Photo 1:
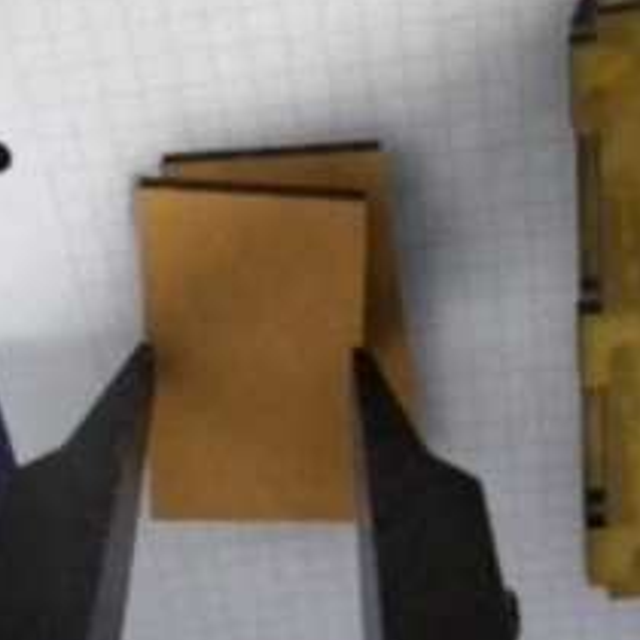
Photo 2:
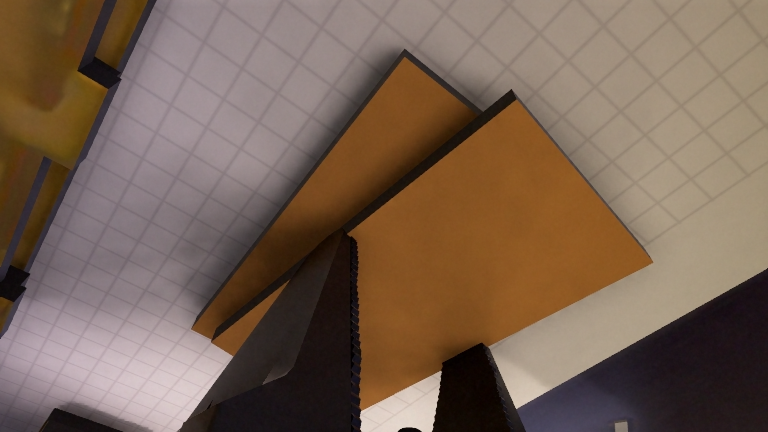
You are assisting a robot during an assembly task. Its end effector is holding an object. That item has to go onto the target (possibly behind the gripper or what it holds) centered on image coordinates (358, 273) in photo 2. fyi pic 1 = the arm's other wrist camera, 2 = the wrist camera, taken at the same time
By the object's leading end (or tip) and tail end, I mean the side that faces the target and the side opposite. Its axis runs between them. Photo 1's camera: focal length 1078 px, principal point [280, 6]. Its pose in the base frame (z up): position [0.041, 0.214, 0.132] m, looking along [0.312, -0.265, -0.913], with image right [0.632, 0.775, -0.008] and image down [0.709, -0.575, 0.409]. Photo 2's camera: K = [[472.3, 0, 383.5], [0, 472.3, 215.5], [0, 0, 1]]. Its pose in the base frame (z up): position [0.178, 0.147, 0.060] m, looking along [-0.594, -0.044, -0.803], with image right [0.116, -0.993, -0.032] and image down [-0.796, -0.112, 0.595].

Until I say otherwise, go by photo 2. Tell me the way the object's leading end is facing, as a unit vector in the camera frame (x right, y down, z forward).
[0.02, -0.59, 0.80]

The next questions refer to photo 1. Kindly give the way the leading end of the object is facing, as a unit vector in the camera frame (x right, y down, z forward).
[0.01, -0.41, 0.91]

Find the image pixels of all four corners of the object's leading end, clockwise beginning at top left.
[140, 175], [378, 182], [354, 509], [152, 504]

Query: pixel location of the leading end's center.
[256, 356]

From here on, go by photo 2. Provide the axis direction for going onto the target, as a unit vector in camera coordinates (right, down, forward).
[0.03, -0.59, 0.80]

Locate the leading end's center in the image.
[405, 290]

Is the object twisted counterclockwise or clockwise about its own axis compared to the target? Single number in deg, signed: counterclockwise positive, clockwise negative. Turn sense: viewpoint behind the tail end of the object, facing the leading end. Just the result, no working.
-8

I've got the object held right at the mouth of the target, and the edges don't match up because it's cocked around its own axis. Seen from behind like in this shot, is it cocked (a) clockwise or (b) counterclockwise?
a

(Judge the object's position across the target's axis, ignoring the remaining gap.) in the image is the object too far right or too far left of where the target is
too far right

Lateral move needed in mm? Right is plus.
-7 mm

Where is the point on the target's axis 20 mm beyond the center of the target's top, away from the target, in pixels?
[346, 387]

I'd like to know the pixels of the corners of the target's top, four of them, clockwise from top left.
[409, 51], [590, 204], [330, 398], [177, 327]

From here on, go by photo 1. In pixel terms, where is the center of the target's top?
[302, 332]

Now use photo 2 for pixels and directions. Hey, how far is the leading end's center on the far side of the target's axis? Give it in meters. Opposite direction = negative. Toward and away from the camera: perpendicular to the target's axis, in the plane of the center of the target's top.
+0.002

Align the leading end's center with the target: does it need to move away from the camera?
no

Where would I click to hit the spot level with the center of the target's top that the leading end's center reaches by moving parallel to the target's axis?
[405, 285]

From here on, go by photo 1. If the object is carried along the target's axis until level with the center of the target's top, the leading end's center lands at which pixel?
[257, 351]
